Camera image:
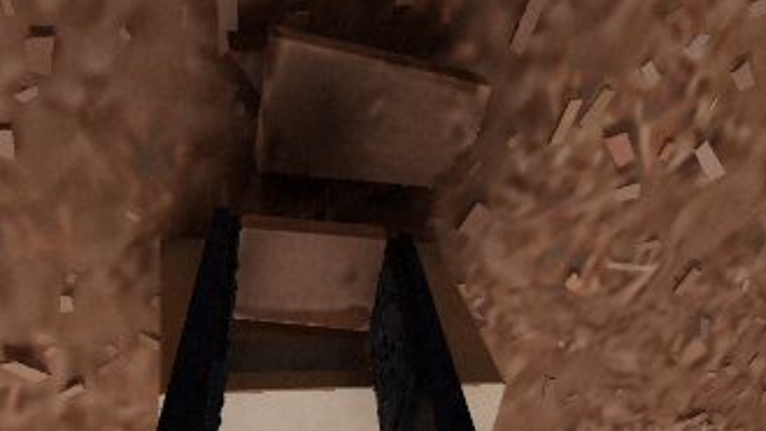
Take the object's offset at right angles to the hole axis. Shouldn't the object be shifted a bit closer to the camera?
Yes
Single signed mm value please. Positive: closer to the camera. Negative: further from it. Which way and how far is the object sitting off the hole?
-2.2
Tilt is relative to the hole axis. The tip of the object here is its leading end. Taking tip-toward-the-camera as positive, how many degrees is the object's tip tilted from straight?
9 degrees
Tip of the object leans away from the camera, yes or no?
No
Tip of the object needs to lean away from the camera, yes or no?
Yes
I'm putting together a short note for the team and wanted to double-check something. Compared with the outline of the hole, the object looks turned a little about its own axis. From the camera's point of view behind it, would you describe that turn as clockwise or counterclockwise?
Clockwise
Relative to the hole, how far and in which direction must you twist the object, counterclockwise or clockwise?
Twist it 8° counterclockwise.
